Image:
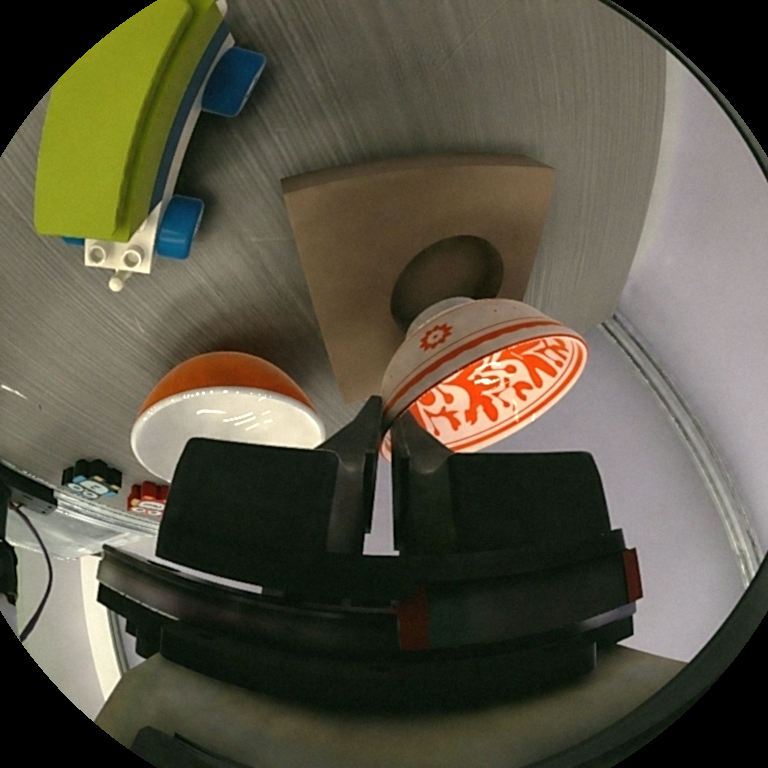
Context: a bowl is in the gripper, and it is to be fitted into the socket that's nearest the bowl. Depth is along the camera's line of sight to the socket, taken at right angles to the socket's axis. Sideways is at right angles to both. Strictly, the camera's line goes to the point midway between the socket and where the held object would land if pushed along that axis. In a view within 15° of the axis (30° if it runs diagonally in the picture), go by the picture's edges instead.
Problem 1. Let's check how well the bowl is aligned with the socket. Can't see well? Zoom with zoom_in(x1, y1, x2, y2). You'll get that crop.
zoom_in(290, 200, 570, 480)
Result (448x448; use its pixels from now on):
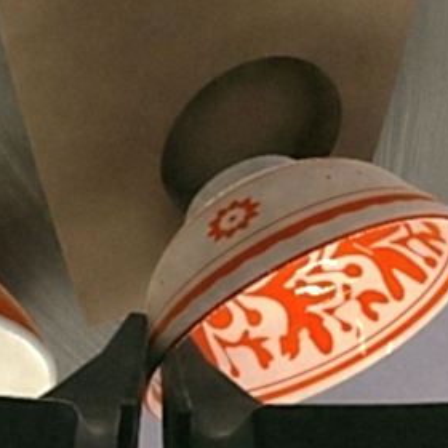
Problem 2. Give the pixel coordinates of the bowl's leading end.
(248, 206)
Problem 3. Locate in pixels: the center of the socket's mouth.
(257, 147)
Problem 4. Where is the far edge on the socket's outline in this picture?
(290, 198)
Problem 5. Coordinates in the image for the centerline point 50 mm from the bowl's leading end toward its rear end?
(309, 319)
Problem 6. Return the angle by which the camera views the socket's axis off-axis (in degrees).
48°
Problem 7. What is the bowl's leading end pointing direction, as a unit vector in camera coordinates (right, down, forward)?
[-0.29, -0.80, 0.52]
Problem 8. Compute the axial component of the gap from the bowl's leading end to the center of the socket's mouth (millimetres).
6.3 mm
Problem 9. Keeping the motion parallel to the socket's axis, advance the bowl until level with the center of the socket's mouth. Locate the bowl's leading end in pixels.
(241, 195)
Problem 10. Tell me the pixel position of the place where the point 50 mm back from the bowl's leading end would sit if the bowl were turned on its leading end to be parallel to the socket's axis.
(317, 313)
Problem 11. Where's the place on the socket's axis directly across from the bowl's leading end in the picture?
(266, 158)
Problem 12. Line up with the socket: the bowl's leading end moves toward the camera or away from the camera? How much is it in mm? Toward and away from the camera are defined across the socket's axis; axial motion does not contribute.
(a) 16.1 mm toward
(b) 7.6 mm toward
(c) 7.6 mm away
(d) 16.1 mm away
a
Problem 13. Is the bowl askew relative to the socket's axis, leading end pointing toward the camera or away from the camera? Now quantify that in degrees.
toward, 1°
